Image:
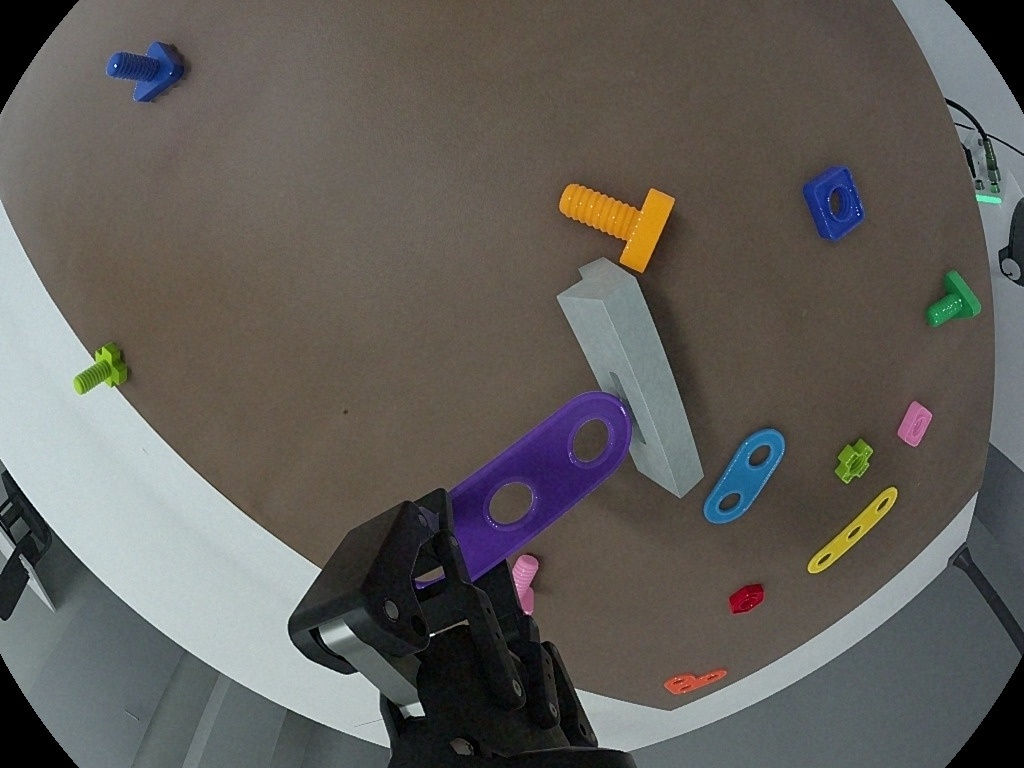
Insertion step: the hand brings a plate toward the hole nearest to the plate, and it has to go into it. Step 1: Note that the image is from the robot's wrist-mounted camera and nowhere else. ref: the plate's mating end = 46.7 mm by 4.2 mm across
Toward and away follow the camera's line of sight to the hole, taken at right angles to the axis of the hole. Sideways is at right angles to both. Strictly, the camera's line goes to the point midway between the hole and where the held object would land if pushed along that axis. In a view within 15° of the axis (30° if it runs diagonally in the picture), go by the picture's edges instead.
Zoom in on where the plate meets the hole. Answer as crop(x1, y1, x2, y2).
crop(350, 270, 660, 580)
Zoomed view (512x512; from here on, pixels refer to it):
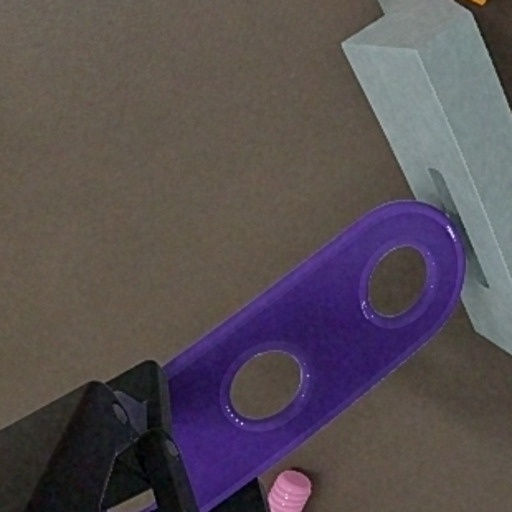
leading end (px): (457, 232)
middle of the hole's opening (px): (460, 231)
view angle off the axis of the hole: 69 degrees
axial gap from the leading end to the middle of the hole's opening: 1.0 mm
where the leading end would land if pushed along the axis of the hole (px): (460, 230)
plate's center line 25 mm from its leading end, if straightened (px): (399, 279)
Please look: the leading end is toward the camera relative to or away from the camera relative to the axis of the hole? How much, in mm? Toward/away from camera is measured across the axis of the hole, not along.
0.4 mm away
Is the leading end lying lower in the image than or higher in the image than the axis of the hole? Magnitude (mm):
0.2 mm higher
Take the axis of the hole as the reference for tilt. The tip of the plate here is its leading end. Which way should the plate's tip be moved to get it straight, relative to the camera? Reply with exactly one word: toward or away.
toward
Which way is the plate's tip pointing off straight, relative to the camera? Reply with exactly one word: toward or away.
away
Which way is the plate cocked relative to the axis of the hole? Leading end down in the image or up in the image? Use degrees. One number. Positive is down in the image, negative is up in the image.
-1
